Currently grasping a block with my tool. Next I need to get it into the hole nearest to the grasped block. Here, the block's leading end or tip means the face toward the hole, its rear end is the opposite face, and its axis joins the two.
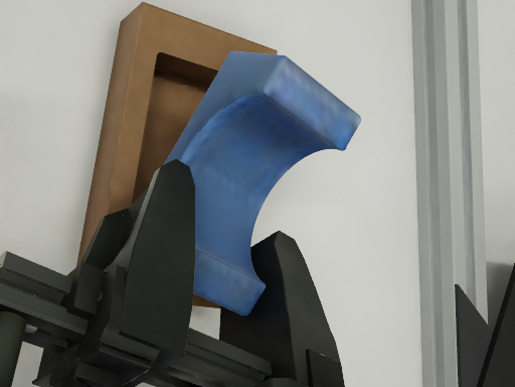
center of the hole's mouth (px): (187, 160)
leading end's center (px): (215, 168)
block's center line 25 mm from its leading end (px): (256, 189)
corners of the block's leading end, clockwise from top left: (229, 48), (303, 105), (202, 279), (117, 239)
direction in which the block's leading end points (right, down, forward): [-0.47, -0.24, 0.85]
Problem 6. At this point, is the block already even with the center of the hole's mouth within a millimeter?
no
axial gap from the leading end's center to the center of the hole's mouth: 18 mm
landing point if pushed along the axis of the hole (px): (189, 173)
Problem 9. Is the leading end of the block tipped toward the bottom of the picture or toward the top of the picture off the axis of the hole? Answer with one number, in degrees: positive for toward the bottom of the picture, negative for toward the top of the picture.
-16
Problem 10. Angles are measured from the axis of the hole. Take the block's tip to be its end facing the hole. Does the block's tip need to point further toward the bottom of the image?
Yes
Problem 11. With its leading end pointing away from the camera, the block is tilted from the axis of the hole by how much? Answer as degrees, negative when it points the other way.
+5
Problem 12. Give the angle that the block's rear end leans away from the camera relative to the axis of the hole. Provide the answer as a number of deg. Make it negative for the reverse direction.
-5
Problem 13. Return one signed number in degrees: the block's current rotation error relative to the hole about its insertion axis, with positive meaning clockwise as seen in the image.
16
